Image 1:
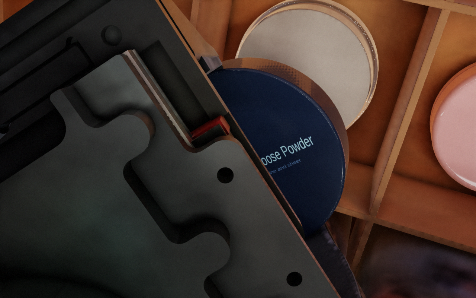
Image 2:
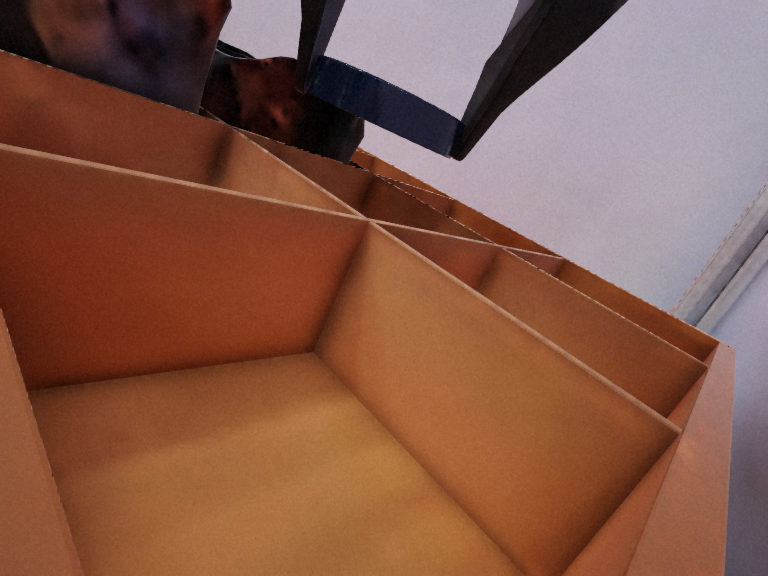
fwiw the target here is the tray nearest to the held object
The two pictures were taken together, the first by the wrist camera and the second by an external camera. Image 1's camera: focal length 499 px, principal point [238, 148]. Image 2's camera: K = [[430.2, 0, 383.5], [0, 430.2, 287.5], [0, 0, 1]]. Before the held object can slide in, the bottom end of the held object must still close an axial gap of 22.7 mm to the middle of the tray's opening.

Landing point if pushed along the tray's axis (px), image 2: [358, 177]
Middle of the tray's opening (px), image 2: [372, 188]
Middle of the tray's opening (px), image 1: [291, 93]
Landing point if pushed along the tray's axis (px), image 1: [269, 125]
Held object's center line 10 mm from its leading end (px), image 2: [389, 102]

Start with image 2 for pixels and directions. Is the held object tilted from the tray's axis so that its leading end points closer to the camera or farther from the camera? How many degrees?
0 degrees
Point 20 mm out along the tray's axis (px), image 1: [280, 111]

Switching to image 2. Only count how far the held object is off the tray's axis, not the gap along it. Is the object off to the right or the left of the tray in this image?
The left
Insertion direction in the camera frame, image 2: [-0.40, 0.86, 0.32]

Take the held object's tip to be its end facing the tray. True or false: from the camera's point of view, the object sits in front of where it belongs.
False

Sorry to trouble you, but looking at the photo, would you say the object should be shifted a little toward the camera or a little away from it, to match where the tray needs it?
toward
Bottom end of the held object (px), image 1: [254, 149]
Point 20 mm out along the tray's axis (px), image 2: [393, 140]
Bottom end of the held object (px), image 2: [380, 126]

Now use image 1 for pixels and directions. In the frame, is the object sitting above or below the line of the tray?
Below
